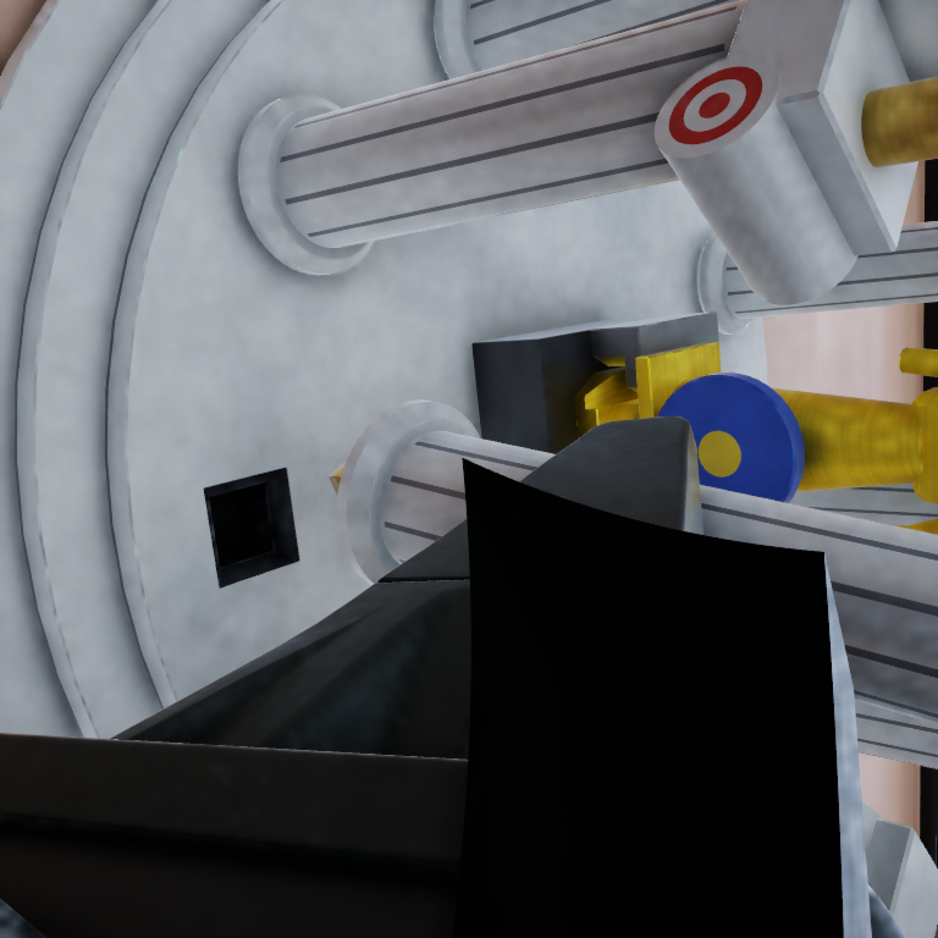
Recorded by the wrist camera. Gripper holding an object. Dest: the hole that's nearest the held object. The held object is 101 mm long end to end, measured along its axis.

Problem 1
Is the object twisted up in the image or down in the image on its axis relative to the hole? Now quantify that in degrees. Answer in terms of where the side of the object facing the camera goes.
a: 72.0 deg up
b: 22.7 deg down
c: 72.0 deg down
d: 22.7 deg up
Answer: b
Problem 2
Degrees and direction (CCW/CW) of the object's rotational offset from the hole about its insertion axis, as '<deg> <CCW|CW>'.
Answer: 22.7 CCW
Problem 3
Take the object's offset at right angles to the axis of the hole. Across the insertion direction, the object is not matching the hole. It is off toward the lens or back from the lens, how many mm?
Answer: Back from the lens, 6 mm.
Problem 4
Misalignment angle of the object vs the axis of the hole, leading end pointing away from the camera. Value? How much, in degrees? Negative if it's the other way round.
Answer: 0.4
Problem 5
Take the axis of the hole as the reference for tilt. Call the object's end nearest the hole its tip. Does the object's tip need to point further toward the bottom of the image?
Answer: Yes
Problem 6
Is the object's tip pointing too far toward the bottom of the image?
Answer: No
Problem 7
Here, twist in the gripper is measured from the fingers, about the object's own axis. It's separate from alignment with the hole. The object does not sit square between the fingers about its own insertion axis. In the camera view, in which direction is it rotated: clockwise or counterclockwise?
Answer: Clockwise
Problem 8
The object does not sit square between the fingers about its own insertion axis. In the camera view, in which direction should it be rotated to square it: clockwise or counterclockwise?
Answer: Counterclockwise
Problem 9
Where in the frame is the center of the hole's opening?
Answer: (254, 526)
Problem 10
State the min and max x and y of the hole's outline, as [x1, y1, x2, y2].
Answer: [206, 470, 297, 584]
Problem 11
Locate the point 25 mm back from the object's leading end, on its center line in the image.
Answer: (475, 512)
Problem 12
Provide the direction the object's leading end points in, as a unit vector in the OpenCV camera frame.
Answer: [-0.72, -0.15, 0.68]
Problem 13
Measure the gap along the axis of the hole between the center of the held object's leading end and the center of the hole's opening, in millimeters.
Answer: 15
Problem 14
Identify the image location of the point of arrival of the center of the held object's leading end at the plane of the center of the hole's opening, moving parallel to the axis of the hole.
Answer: (290, 477)
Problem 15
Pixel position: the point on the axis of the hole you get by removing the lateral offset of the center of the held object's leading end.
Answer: (316, 534)
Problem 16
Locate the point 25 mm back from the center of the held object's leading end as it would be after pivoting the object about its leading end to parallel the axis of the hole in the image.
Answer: (479, 490)
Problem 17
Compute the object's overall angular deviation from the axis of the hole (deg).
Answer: 6.7
